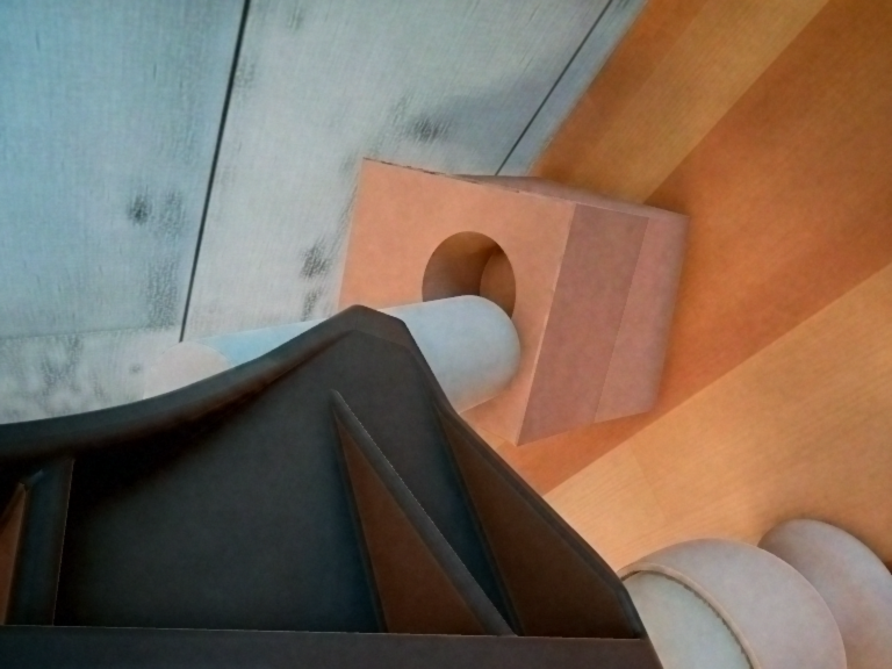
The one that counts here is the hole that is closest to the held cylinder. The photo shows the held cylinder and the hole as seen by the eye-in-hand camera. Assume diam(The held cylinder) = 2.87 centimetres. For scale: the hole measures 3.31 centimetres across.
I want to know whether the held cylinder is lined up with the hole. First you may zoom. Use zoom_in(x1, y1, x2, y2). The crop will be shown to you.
zoom_in(290, 130, 710, 550)
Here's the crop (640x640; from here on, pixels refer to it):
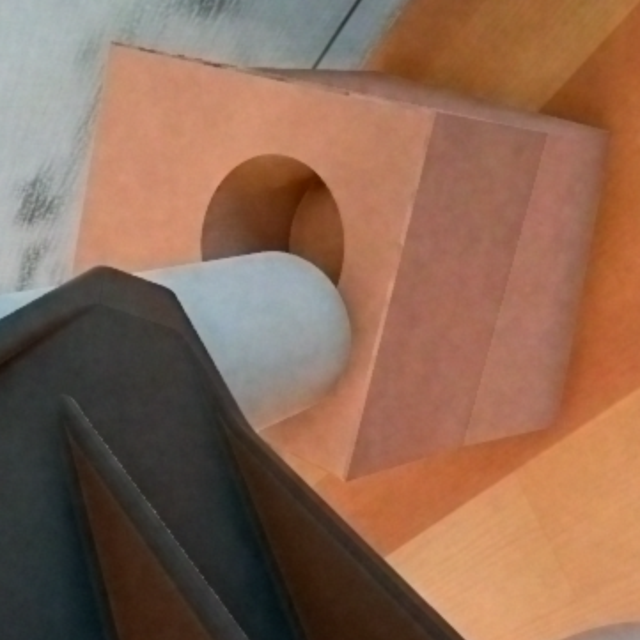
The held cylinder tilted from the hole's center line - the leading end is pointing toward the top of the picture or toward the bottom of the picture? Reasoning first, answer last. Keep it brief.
Leading end at [277, 332]
20 mm back along its center line: [217, 350]
If it were straight, that would be at [199, 340]
The difference has a component of 10.6 px toward the bottom of the picture
At about 6.21 px/mm, that's 10.6 / 6.21 = 1.7 mm
Its tail end leans asin(1.7 / 20) = 5° that way, so its leading end points toward the top of the picture
So: Up
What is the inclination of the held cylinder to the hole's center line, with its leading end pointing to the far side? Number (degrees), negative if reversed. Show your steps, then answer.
If it were straight, the held cylinder would be seen about 39° from end-on
It's seen about 30° from end-on
Its tail end leans 39 - 30 = 9° to the near side, so its leading end points to the far side
So: 9
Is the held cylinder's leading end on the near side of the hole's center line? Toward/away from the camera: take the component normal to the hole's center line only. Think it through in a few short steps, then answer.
Leading end at [277, 332], hole at [268, 246]
Gap along the axis ≈ 2.8 mm
Pushed straight in, it lands at [287, 331]
Its miss has a component of 14.2 px to the near side
Scale that way ≈ 4.37 px/mm
Offset = 14.2 / 4.37 = 3.2 mm
So: Yes
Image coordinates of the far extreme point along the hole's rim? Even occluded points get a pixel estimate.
[200, 252]
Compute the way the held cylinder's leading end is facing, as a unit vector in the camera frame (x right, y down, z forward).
[0.51, -0.13, 0.85]
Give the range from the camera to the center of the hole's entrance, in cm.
18.7 cm
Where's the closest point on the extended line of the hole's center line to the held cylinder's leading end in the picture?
[258, 246]
